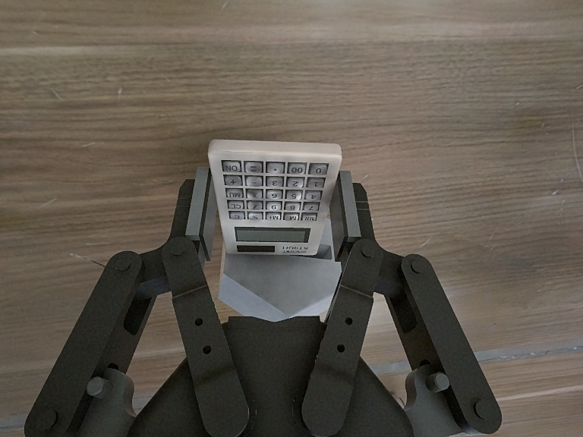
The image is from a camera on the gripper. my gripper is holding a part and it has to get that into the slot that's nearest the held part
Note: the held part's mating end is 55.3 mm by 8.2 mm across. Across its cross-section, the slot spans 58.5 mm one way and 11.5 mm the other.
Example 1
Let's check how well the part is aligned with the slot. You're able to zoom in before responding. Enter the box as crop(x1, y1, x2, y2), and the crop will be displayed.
crop(160, 80, 410, 330)
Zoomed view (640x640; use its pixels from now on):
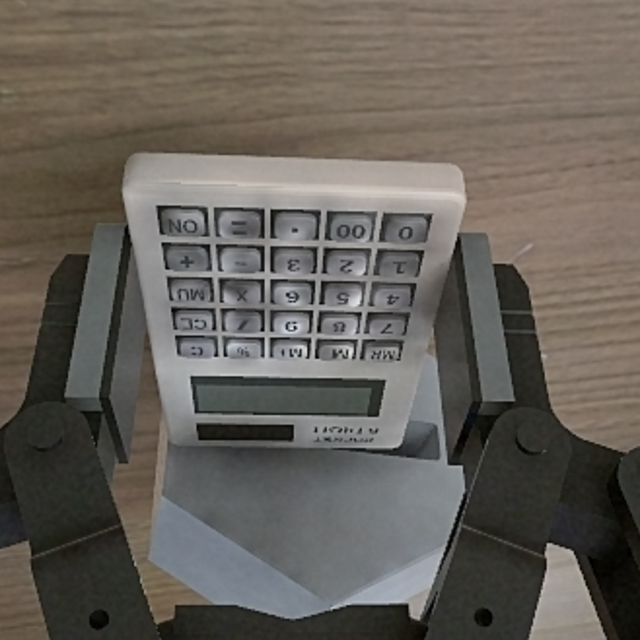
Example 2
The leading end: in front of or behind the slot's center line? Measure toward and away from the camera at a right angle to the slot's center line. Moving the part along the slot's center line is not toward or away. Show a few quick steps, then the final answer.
Leading end at (286, 434), slot at (329, 429)
Gap along the axis ≈ 5.0 mm
Pushed straight in, it lands at (281, 444)
Its miss has a component of 33.9 px toward the viewer
Scale that way ≈ 3.36 px/mm
Offset = 33.9 / 3.36 = 10.1 mm
Answer: in front
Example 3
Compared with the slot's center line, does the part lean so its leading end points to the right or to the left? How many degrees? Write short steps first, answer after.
Leading end at (286, 434)
50 mm back along its center line: (290, 309)
If it were straight, that would be at (339, 304)
The difference has a component of 41.2 px to the left
At about 5.14 px/mm, that's 41.2 / 5.14 = 8.0 mm
Its tail end leans asin(8.0 / 50) = 9° that way, so its leading end points to the right
Answer: right, 9°
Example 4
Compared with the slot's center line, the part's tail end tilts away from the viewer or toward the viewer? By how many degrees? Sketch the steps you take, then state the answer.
Leading end at (286, 434)
50 mm back along its center line: (290, 309)
If it were straight, that would be at (339, 304)
The difference has a component of 21.5 px toward the viewer
At about 3.84 px/mm, that's 21.5 / 3.84 = 5.6 mm
Its tail end leans asin(5.6 / 50) = 6° that way, so its leading end points away from the viewer
Answer: toward, 6°
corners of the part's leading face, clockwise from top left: (173, 418), (397, 422), (399, 450), (170, 447)
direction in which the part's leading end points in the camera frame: [-0.07, 0.56, 0.83]
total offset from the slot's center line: 13.7 mm
